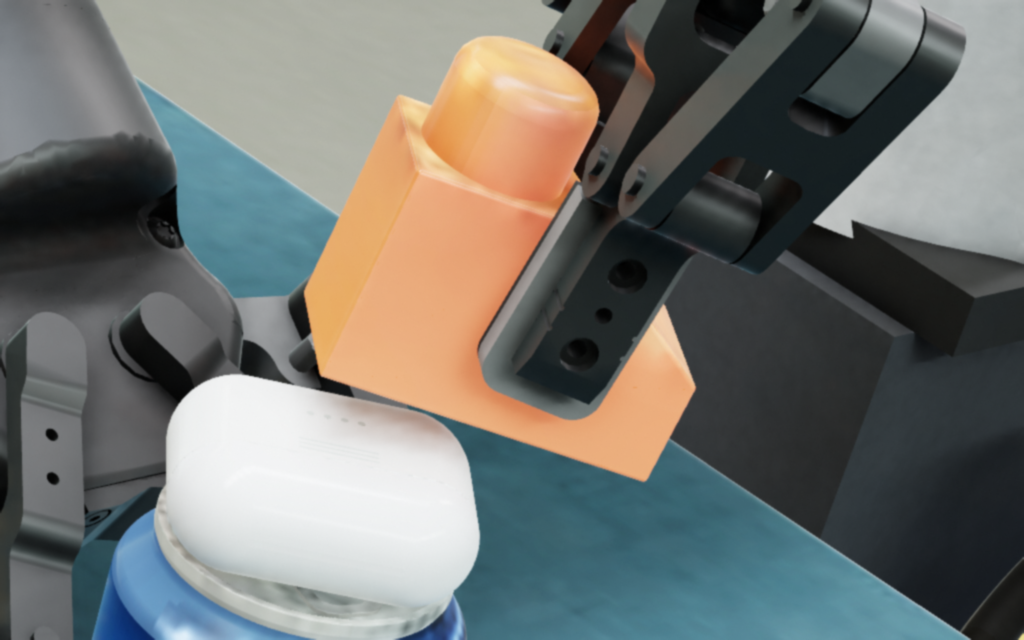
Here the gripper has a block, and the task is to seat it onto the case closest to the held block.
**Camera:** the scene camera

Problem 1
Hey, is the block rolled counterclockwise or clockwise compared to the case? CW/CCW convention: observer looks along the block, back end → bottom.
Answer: Counterclockwise
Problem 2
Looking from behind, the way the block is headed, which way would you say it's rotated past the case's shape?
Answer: Counterclockwise.
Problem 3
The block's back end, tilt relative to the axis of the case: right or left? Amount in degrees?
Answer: Right, 8°
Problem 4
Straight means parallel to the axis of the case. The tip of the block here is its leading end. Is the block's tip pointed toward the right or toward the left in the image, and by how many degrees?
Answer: Toward the left, 8°
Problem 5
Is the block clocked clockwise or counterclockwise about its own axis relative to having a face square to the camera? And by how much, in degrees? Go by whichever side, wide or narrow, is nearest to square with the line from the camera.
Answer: Counterclockwise, 20°
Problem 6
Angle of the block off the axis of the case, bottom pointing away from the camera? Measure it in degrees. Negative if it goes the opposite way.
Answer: -1
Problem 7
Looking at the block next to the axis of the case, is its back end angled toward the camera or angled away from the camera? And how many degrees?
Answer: Away, 1°
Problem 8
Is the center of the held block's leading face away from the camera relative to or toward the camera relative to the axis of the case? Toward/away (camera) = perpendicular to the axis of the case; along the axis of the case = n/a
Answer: Away
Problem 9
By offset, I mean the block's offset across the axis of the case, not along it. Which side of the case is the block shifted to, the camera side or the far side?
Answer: The far side, 18 mm.
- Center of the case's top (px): [337, 435]
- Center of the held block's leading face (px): [473, 387]
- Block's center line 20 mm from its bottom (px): [521, 292]
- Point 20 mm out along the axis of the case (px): [368, 332]
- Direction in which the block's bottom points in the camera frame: [-0.42, 0.82, 0.39]
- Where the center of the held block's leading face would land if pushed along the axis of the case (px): [461, 423]
